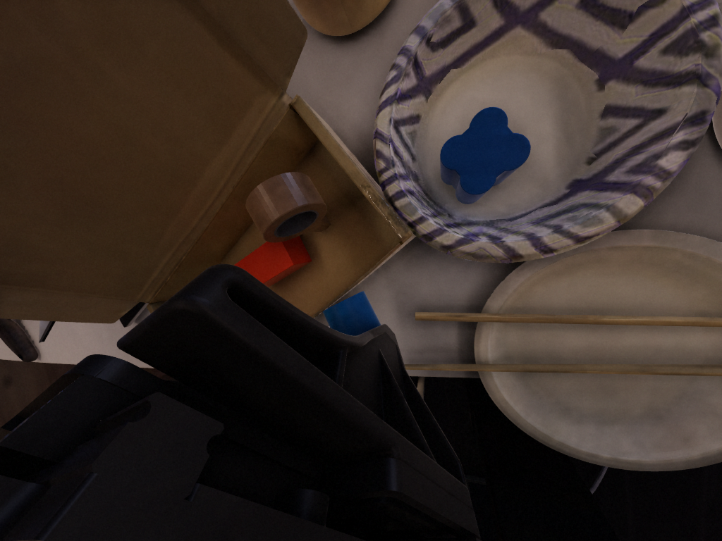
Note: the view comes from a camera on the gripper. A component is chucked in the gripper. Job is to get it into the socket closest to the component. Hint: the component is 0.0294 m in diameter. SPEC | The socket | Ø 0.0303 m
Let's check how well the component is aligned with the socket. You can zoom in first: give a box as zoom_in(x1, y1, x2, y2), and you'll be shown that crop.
zoom_in(140, 180, 380, 420)
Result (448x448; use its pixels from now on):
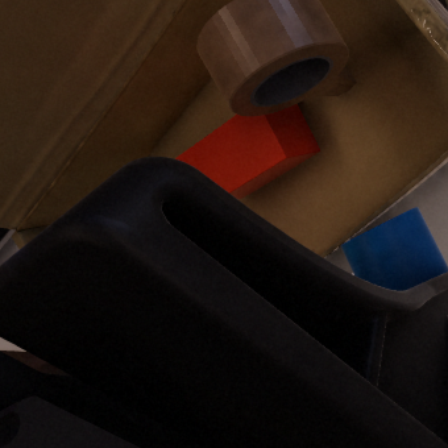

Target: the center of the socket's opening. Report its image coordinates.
(293, 82)

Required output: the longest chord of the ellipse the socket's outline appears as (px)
83 px

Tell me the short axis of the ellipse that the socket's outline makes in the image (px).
31 px

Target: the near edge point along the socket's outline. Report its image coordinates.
(284, 68)

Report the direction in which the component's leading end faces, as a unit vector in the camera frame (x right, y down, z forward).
[-0.45, -0.89, 0.10]

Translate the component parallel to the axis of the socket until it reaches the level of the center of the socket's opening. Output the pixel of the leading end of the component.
(290, 73)

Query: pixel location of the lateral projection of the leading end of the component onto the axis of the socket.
(377, 226)

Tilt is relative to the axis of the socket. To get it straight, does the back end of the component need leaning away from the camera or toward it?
Away from the camera

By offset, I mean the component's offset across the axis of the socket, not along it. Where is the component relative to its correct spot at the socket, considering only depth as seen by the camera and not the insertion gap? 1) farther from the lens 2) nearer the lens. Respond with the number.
2

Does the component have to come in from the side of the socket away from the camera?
No

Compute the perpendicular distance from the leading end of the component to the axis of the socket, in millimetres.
9 mm
